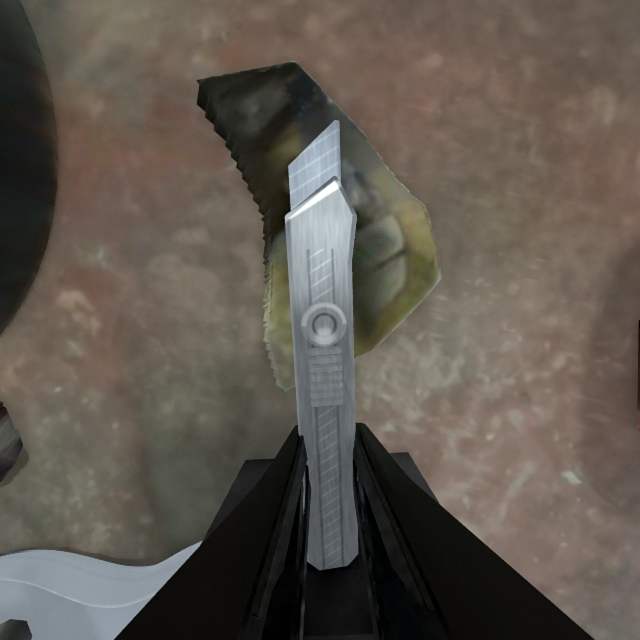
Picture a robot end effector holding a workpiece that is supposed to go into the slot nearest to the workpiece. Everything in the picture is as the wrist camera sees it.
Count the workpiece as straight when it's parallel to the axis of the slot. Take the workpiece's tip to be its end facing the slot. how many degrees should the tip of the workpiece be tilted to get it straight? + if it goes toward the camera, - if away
+7°

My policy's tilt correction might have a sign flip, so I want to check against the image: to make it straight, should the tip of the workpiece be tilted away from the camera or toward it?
The tip should be tilted toward the camera.

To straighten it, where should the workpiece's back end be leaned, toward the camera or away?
It should be leaned away from the camera.

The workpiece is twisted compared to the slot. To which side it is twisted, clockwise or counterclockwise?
Counterclockwise

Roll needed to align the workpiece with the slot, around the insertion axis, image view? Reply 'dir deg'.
cw 6

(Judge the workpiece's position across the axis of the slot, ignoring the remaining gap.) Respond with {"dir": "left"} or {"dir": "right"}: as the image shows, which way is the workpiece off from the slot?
{"dir": "right"}

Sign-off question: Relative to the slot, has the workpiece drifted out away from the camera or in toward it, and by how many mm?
In toward the camera, 1.1 mm

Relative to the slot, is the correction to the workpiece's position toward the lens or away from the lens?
Away from the lens
